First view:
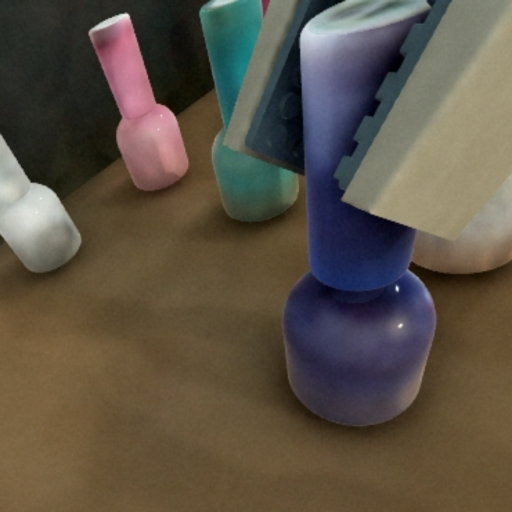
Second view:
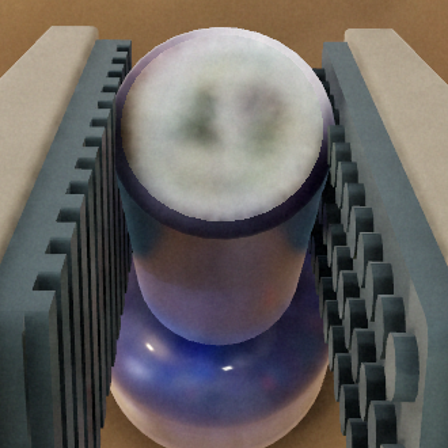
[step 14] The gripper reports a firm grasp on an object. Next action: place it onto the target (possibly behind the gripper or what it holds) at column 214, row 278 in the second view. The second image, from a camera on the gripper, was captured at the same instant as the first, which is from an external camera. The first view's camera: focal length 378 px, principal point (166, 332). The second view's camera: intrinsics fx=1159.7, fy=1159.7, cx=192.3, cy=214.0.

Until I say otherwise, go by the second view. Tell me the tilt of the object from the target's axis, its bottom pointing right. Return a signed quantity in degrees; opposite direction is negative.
0
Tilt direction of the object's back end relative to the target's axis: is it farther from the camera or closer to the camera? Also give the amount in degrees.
Closer, 1°
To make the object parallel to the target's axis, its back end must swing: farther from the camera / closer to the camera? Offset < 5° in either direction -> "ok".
ok
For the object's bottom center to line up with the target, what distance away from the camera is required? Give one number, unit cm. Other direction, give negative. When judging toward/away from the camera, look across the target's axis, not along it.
+0.05
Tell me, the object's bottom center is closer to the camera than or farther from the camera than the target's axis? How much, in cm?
Closer, 0.05 cm
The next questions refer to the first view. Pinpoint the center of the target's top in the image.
(355, 284)
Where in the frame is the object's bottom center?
(357, 261)
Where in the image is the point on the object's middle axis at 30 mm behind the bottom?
(371, 80)
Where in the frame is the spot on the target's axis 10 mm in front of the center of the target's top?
(357, 243)
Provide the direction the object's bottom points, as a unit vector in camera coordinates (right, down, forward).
[0.30, 0.63, 0.71]
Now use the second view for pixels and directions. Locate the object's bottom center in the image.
(217, 268)
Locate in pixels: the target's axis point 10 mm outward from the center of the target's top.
(214, 249)
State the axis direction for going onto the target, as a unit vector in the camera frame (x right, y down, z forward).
[0.02, 0.34, 0.94]
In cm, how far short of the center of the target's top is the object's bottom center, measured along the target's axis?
0.54 cm
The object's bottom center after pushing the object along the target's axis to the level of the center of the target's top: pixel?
(217, 282)
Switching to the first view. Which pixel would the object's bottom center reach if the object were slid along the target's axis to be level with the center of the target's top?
(355, 282)
